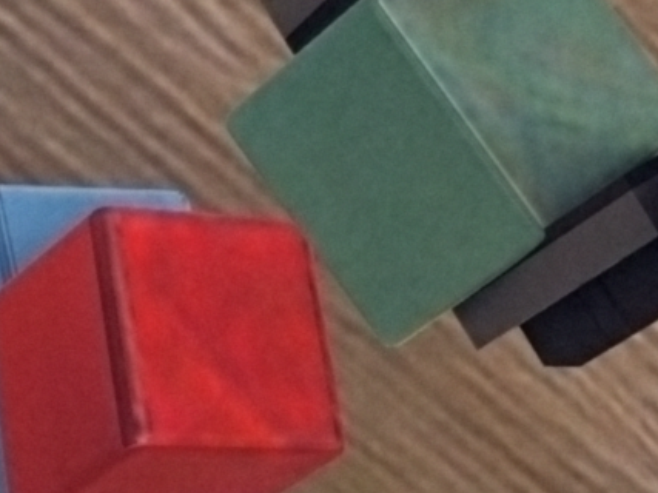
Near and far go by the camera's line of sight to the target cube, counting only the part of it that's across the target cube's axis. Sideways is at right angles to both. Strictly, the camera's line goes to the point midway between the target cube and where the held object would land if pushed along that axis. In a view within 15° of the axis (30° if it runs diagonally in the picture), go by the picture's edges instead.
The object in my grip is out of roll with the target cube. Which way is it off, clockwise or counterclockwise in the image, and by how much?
Counterclockwise, by 33°.

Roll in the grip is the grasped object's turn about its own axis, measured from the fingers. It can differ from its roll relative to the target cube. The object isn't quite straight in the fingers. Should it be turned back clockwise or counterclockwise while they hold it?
It should be turned back clockwise, 6 degrees.

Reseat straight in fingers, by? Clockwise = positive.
+6°

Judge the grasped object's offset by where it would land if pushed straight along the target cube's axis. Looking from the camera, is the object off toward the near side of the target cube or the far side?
Far side

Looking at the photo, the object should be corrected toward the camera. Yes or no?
Yes

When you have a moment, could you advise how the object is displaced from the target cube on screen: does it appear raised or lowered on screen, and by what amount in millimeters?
Raised, 3 mm

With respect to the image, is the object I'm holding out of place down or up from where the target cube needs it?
up

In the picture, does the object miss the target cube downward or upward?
It misses upward in the picture.
